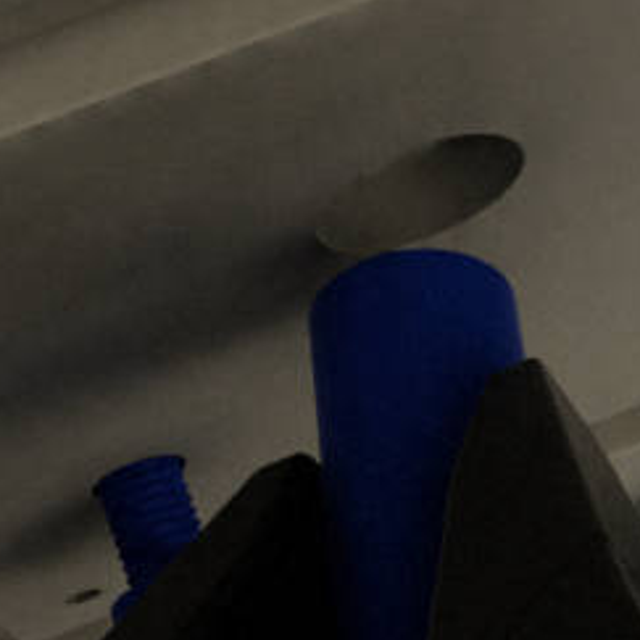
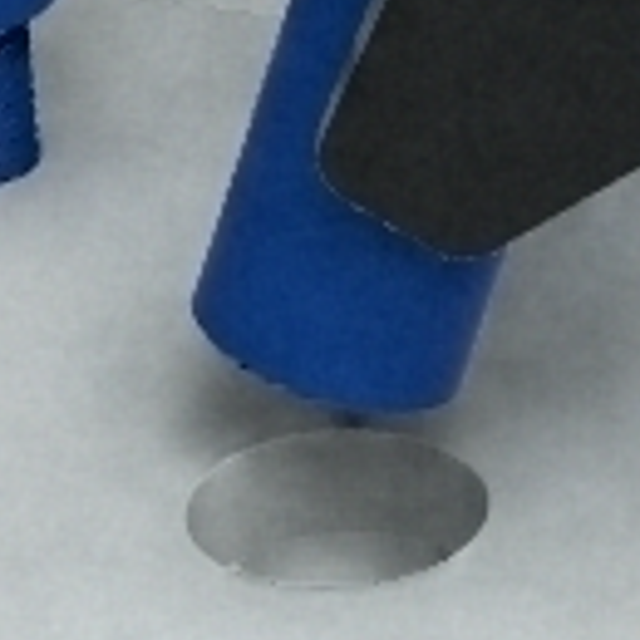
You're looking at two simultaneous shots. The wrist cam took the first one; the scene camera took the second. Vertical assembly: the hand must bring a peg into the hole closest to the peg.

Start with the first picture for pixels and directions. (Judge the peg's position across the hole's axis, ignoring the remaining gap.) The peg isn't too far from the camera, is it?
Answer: Yes, it is.
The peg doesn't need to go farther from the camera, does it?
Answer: No, it doesn't.
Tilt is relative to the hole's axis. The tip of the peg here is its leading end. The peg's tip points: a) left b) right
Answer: b
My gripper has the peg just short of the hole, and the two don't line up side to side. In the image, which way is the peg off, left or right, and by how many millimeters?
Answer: Left, 4.1 mm
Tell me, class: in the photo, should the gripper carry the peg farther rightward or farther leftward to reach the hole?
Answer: It should carry it farther rightward.
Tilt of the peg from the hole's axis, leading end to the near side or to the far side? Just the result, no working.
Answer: Far side
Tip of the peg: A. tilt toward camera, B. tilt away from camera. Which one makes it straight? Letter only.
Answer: A
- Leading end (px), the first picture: (412, 310)
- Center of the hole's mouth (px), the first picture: (421, 196)
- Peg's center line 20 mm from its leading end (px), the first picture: (440, 529)
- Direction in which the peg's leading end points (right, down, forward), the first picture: [-0.12, -0.78, 0.62]
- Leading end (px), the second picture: (324, 348)
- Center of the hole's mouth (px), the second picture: (336, 506)
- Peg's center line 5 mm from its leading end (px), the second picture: (350, 272)
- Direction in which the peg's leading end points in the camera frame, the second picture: [-0.32, 0.86, 0.41]
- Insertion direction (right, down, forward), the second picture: [0.02, 0.85, 0.53]
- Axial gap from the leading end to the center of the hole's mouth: 7.9 mm
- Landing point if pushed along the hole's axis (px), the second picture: (331, 466)
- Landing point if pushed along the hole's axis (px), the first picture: (377, 224)
